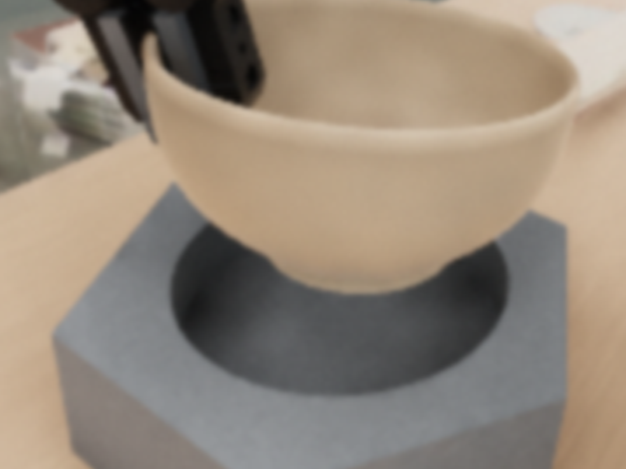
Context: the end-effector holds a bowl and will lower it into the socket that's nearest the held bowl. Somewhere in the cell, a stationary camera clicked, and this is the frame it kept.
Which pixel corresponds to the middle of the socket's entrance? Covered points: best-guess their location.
(347, 270)
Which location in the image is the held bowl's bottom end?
(360, 239)
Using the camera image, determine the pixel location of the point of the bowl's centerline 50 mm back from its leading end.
(374, 58)
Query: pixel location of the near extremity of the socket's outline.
(341, 396)
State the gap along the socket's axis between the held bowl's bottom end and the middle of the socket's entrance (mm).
3 mm
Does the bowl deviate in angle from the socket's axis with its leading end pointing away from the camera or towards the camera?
towards
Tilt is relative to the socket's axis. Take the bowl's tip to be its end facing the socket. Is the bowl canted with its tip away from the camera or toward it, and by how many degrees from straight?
Tip toward the camera, 6°
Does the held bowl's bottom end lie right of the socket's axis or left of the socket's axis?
right
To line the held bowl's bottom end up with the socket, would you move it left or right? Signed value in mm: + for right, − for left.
-3
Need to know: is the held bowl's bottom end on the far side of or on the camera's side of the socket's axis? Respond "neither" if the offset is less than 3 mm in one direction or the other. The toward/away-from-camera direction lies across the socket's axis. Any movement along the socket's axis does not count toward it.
far side
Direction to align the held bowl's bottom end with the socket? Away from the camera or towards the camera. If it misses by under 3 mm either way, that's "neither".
towards
